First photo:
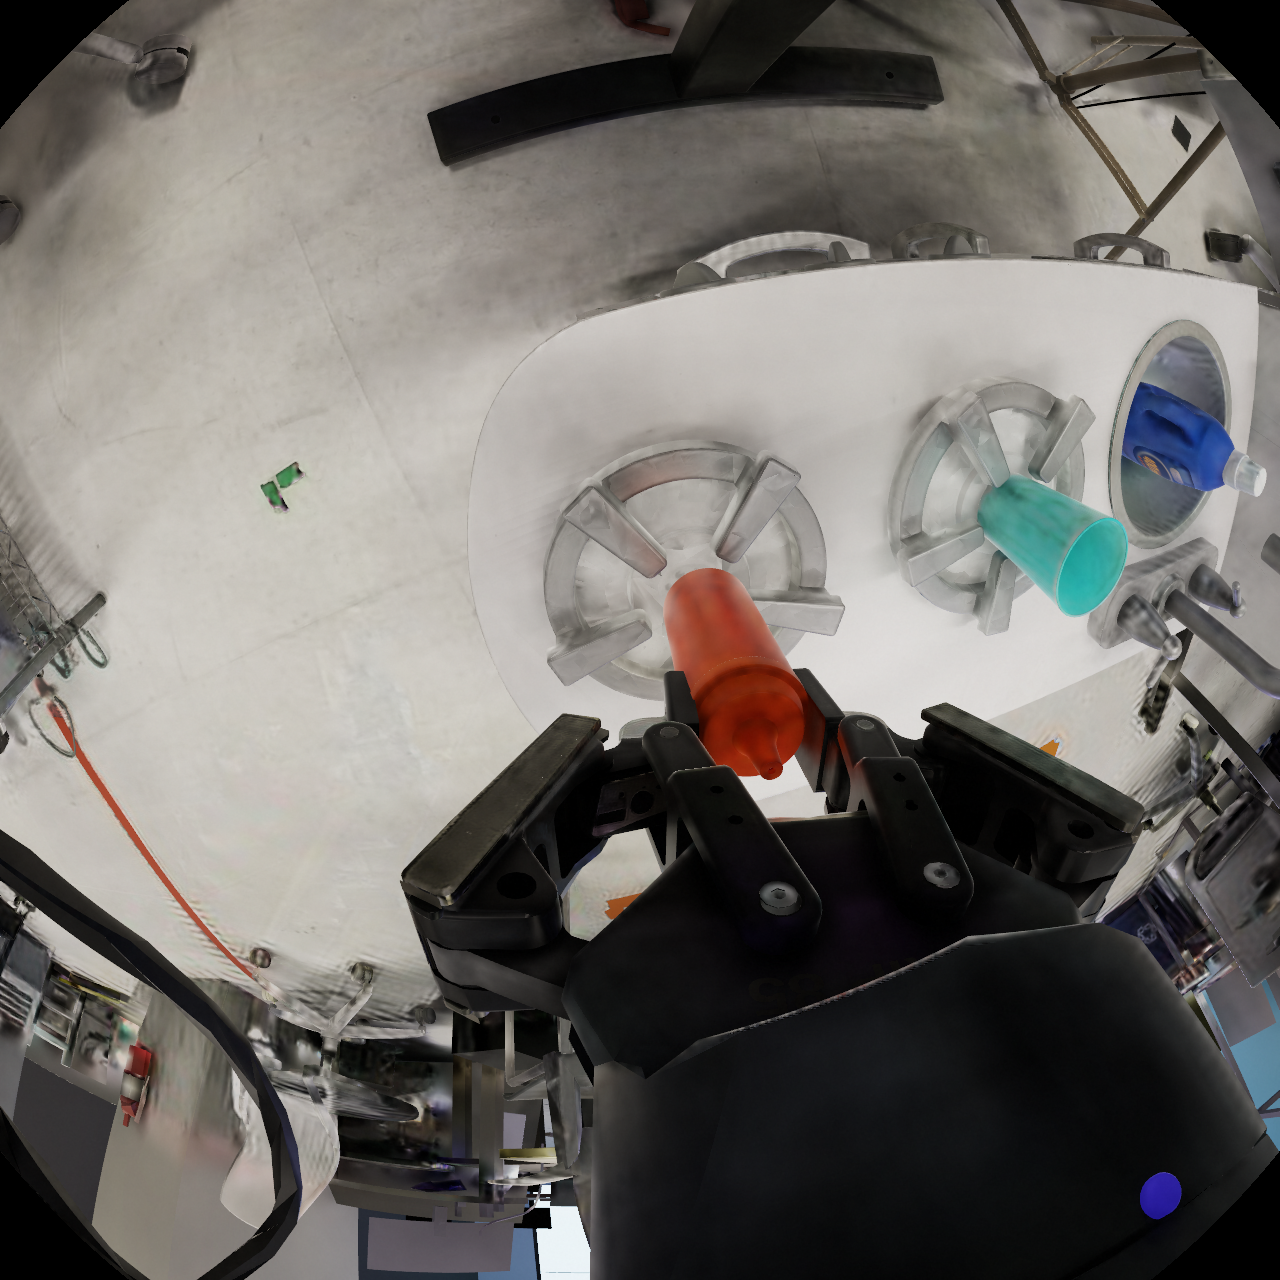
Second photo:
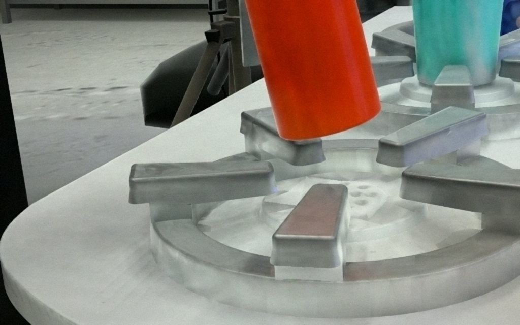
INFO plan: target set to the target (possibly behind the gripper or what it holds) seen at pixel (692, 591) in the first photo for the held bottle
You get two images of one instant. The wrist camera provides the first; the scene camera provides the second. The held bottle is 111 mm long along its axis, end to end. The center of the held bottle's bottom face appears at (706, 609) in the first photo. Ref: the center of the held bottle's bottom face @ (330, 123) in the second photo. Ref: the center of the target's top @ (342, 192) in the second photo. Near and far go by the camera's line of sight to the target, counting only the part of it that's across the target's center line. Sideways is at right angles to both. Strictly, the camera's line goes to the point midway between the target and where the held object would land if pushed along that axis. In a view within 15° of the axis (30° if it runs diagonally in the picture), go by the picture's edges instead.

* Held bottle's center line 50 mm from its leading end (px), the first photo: (727, 659)
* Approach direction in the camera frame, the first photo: [-0.12, -0.56, 0.82]
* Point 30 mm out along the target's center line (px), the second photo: (339, 107)
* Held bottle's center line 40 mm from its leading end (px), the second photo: (299, 7)
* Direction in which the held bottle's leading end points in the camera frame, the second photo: [0.27, 0.93, 0.24]
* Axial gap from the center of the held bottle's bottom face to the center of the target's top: 24 mm
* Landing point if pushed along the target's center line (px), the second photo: (332, 189)
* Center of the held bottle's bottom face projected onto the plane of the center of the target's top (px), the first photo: (695, 581)

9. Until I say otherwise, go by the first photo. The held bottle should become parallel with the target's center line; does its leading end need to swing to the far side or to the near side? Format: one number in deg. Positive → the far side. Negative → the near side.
-12.8

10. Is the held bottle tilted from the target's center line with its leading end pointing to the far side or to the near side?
Far side

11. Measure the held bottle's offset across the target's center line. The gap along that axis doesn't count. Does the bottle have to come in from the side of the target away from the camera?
No

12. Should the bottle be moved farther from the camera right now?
Yes

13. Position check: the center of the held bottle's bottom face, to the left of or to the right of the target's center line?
Right

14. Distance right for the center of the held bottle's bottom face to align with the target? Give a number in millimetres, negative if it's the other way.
-3

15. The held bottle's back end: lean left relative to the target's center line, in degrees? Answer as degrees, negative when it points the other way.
0.2

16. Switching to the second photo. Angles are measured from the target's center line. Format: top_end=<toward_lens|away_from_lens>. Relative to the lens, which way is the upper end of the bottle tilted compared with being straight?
top_end=away_from_lens
